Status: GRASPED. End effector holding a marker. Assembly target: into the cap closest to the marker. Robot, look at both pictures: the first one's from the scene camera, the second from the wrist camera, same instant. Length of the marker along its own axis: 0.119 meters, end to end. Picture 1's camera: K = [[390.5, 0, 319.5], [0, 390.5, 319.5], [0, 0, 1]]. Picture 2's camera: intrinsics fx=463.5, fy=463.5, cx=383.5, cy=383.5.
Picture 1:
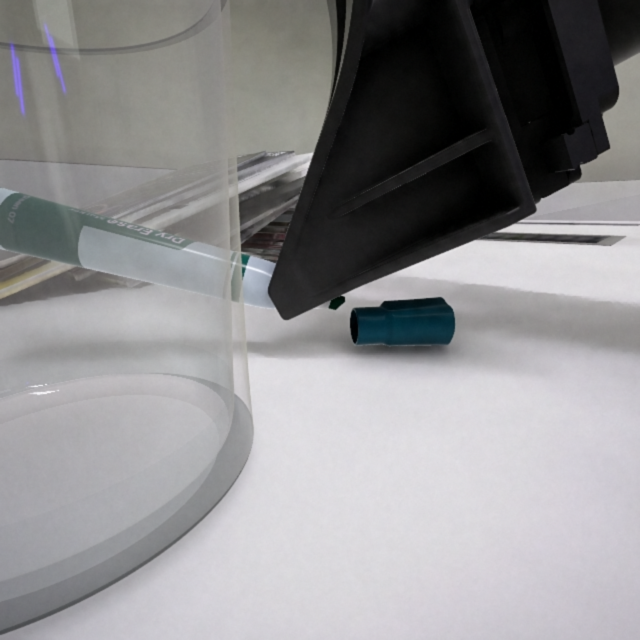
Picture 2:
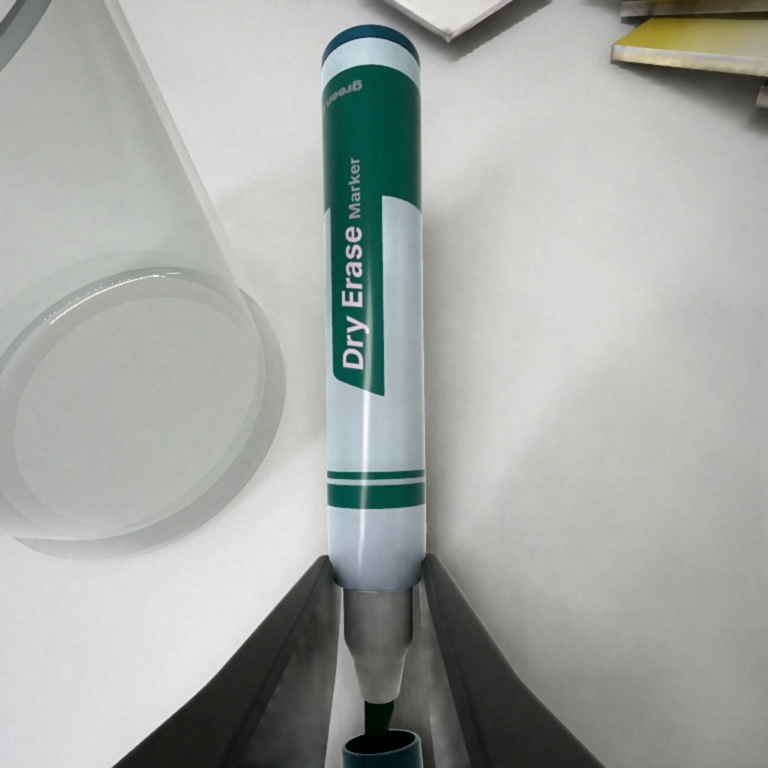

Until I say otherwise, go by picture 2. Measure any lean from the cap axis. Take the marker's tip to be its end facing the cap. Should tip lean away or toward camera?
toward
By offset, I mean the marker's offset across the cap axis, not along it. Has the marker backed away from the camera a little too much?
No
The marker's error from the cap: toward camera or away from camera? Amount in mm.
Toward camera, 9 mm.
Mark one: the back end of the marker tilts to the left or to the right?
right
